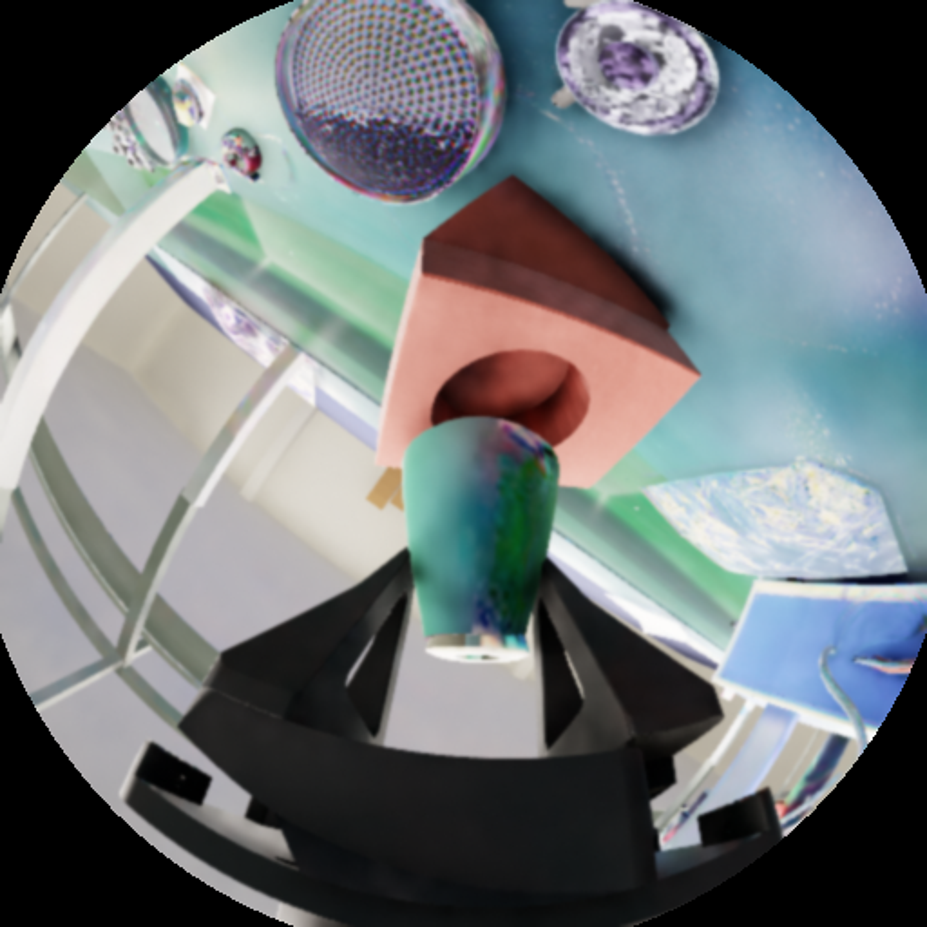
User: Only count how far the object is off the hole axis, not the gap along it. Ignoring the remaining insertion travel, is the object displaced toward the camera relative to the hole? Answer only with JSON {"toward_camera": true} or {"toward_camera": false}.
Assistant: {"toward_camera": false}
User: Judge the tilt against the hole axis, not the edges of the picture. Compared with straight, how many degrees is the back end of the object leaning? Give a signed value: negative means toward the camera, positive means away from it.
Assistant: -6.3°
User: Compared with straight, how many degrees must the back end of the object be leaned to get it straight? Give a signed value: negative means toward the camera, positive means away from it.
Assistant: +6.3°
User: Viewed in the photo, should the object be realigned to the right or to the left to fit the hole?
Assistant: Right
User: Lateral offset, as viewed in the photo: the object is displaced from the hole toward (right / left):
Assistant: Left
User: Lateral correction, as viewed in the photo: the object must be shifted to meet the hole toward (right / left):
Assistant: Right
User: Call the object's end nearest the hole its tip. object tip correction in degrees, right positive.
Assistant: -7.2
